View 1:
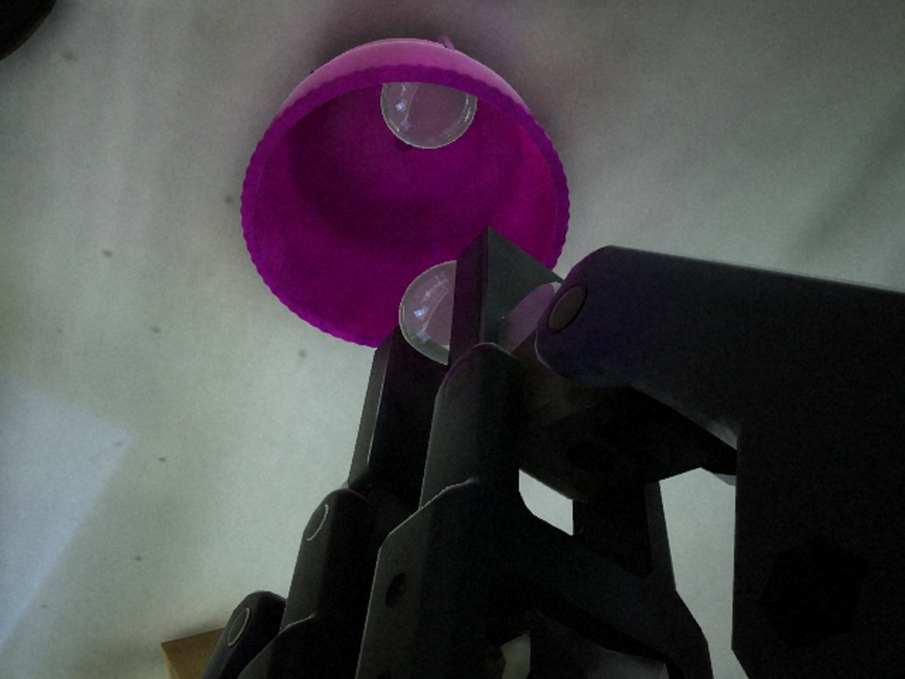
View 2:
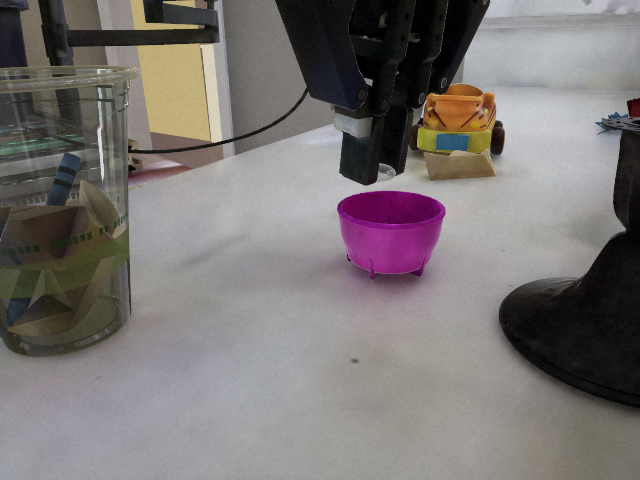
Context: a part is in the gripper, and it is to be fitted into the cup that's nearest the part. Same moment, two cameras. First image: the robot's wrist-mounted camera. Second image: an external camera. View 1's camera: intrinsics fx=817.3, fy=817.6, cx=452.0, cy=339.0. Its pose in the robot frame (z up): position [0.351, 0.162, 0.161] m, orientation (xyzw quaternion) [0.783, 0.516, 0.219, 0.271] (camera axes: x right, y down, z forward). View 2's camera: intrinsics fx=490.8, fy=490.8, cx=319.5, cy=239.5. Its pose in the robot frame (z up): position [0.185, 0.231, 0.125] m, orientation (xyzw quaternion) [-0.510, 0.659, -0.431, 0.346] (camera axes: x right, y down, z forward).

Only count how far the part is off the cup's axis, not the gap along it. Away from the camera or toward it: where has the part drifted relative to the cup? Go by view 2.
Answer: Away from it

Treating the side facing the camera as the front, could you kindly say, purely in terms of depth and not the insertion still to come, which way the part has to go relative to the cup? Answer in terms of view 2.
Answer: Toward the front
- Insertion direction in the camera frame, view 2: [0.02, 0.92, 0.39]
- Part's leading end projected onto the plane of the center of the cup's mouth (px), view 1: (454, 259)
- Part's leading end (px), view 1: (459, 306)
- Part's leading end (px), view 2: (376, 177)
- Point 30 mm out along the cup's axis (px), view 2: (393, 152)
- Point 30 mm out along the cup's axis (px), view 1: (411, 335)
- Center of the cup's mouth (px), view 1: (407, 228)

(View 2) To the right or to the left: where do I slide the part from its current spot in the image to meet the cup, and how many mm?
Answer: To the right, 8 mm

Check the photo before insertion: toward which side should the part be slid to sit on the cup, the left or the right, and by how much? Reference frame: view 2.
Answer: The right, 8 mm
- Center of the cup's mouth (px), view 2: (390, 206)
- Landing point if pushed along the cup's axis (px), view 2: (375, 201)
